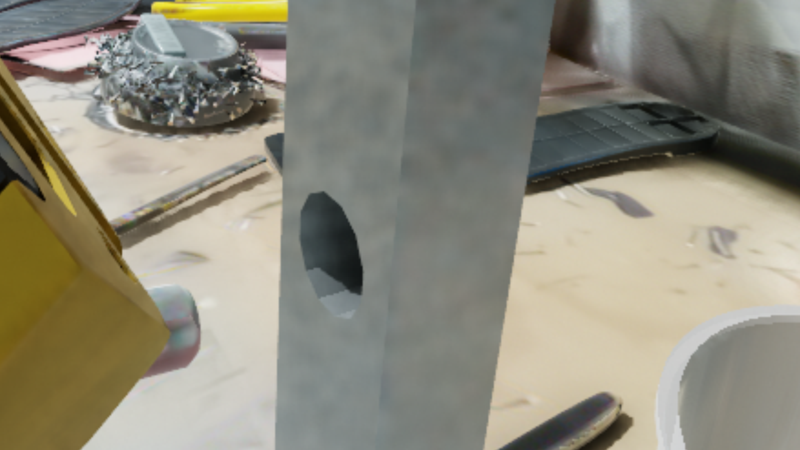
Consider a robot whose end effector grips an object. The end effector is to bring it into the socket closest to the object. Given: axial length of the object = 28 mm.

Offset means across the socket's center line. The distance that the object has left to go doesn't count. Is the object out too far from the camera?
Yes
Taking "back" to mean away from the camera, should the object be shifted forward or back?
forward
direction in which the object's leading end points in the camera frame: [0.80, -0.05, 0.60]
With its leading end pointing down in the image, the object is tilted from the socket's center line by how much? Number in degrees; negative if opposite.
+4
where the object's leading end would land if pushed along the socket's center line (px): [325, 281]
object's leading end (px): [188, 322]
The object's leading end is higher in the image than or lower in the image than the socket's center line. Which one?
lower
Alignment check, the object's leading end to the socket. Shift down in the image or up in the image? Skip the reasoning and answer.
up
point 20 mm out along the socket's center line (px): [142, 306]
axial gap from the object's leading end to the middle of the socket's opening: 15 mm
